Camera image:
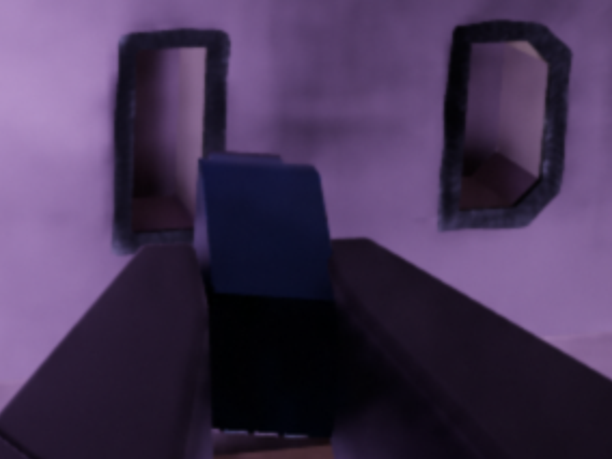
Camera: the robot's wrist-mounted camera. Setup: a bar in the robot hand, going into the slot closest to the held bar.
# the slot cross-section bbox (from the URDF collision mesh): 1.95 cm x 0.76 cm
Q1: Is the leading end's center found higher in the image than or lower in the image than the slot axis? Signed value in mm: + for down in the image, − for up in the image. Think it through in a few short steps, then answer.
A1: Leading end at (237, 255), slot at (169, 141)
Gap along the axis ≈ 18.5 mm
Pushed straight in, it lands at (176, 180)
Its miss has a component of 40.0 px down in the image
Scale that way ≈ 9.42 px/mm
Offset = 40.0 / 9.42 = 4.2 mm
Answer: 4.2
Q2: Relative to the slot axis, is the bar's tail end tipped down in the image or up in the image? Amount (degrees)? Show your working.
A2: Leading end at (237, 255)
20 mm back along its center line: (263, 336)
If it were straight, that would be at (327, 367)
The difference has a component of 31.4 px up in the image
At about 12.57 px/mm, that's 31.4 / 12.57 = 2.5 mm
Its tail end leans asin(2.5 / 20) = 7° that way, so its leading end points down in the image
Answer: up, 7°
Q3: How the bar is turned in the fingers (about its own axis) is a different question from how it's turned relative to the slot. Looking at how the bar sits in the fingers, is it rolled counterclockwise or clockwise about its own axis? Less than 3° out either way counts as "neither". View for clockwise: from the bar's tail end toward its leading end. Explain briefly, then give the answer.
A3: Across its leading end, its midline runs from (200, 253) to (273, 258)
Square in the fingers, that would run from (200, 257) to (273, 254)
So it's rolled about 6° clockwise
Answer: clockwise
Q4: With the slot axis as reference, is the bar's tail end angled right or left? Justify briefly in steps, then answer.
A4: Leading end at (237, 255)
20 mm back along its center line: (263, 336)
If it were straight, that would be at (327, 367)
The difference has a component of 61.6 px left
At about 12.91 px/mm, that's 61.6 / 12.91 = 4.8 mm
Its tail end leans asin(4.8 / 20) = 14° that way, so its leading end points right
Answer: left
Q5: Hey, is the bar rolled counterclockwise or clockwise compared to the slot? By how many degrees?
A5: clockwise, 2°
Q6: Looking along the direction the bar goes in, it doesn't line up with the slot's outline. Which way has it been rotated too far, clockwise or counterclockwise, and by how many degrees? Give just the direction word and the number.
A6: clockwise 2
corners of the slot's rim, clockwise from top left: (135, 48), (209, 46), (202, 230), (130, 234)
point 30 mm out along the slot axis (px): (277, 265)
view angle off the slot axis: 25°
